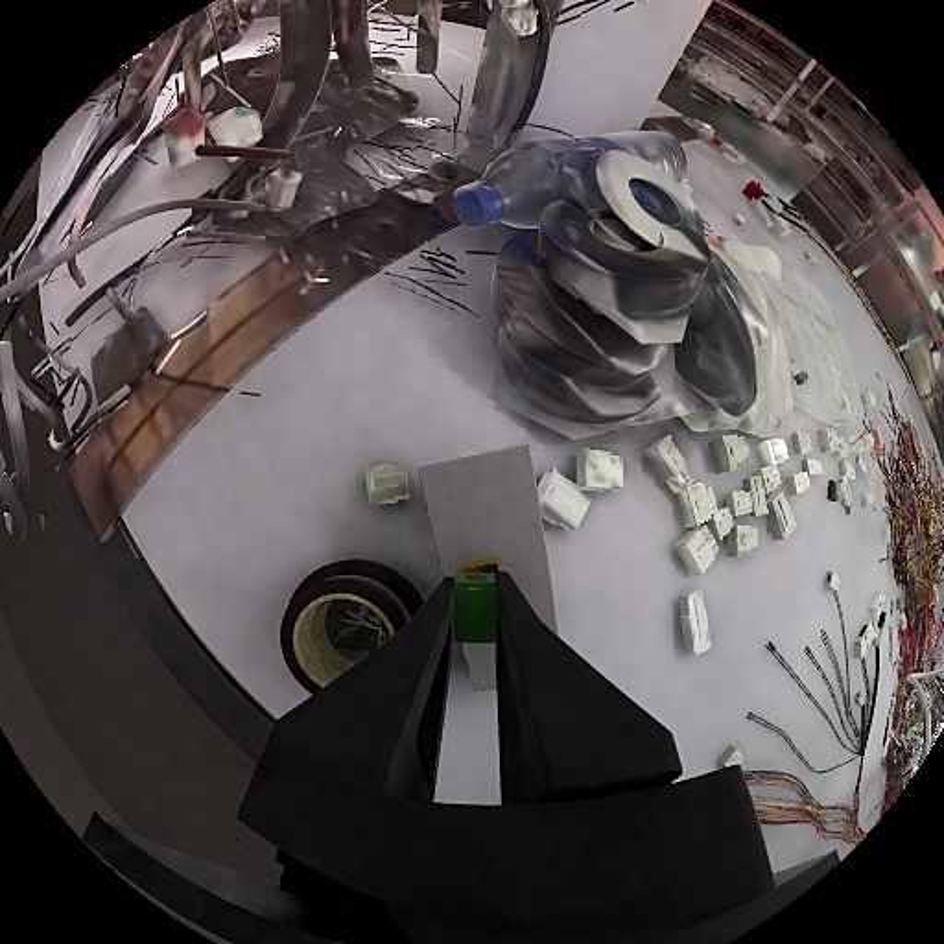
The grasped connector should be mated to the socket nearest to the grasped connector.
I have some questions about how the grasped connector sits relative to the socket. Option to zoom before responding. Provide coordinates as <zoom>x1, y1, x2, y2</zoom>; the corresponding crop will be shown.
<zoom>380, 510, 570, 700</zoom>
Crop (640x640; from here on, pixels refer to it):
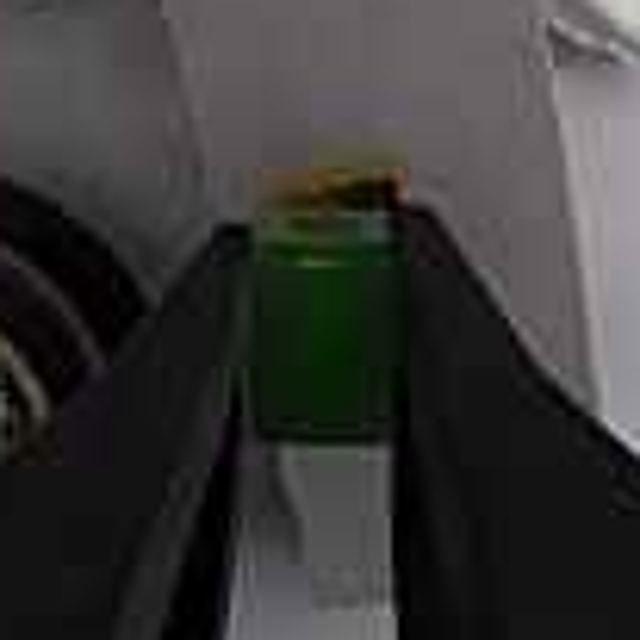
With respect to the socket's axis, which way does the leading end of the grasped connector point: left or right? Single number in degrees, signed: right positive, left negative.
3
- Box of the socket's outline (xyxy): [271, 176, 439, 375]
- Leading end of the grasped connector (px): (321, 304)
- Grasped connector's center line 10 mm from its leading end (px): (319, 356)
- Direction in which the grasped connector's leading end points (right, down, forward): [0.03, -0.14, 0.99]
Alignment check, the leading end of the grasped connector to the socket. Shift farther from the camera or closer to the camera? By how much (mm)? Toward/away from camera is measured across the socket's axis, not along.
3 mm farther
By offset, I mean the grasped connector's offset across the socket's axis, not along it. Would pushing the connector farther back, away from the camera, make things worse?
No
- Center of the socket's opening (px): (351, 279)
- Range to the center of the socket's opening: 13.2 cm
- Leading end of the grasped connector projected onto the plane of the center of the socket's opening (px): (317, 261)
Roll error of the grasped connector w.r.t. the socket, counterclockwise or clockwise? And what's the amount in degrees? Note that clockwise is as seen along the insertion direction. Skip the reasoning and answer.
11° clockwise
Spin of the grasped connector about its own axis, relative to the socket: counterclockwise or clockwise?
Clockwise
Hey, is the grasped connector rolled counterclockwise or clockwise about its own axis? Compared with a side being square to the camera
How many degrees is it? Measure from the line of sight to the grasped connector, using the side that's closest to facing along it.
2° counterclockwise
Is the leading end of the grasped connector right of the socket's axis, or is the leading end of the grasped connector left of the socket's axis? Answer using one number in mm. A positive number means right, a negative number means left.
-3
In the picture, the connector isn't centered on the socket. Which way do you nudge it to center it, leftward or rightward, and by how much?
Rightward, 3 mm
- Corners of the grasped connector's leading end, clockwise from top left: (247, 205), (396, 206), (391, 395), (250, 393)
